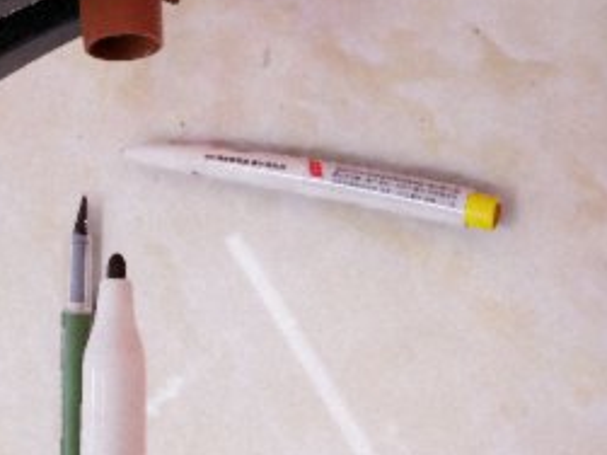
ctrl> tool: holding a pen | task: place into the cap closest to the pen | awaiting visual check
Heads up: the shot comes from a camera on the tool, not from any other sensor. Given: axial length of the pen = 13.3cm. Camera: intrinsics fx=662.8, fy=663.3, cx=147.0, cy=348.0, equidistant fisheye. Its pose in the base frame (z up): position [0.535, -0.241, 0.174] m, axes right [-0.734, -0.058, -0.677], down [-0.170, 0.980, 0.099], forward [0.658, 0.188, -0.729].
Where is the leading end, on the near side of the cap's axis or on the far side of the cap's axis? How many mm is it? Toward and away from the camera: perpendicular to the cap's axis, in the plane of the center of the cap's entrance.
Far side, 0.1 mm

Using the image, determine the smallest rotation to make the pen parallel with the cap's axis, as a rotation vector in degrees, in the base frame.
[-5, -1, 2]

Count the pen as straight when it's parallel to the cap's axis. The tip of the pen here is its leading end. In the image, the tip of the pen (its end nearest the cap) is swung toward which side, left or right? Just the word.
right

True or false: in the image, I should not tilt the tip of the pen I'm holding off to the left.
False

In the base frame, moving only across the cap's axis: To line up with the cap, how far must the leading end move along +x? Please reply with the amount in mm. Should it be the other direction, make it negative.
-1.9

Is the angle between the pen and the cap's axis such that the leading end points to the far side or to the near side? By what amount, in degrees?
Far side, 2 deg

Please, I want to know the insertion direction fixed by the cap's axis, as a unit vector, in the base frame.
[0.17, -0.98, 0.00]

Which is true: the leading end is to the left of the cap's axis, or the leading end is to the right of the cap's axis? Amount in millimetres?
Left, 2.7 mm

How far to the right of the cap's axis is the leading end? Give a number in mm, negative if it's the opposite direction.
-2.7
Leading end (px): [116, 252]
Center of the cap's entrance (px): [124, 47]
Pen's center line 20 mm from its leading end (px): [114, 409]
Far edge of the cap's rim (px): [124, 60]
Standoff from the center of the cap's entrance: 27.6 mm
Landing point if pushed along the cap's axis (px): [103, 49]
